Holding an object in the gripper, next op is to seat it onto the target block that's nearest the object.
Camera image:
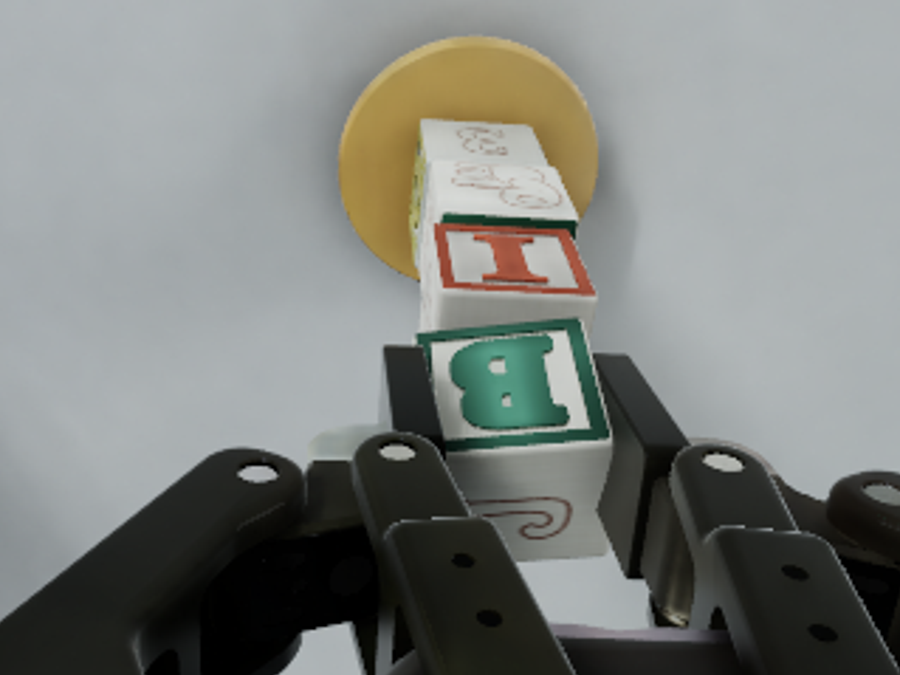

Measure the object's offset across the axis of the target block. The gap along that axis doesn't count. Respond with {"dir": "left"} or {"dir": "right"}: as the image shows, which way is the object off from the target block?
{"dir": "left"}
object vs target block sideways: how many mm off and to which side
2.6 mm, left
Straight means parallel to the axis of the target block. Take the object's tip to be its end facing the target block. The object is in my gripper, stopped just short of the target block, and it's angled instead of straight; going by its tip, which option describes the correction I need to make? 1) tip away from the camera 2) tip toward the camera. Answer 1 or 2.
1
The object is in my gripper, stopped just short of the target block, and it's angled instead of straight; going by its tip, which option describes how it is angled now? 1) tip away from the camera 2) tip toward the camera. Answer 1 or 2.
2
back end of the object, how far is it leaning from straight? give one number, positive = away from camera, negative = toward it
+9°
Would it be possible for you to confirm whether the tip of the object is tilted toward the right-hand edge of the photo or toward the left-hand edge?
It is tilted toward the right-hand edge.
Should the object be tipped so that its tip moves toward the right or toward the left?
Its tip should move toward the left.
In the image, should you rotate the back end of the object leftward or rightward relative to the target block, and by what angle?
Rightward, 3°
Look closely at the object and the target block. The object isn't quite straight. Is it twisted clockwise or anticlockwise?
anticlockwise
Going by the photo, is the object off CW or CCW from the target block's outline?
It's off 11° CCW.
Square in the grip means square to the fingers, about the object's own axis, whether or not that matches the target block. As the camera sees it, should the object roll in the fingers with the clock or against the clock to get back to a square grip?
with the clock
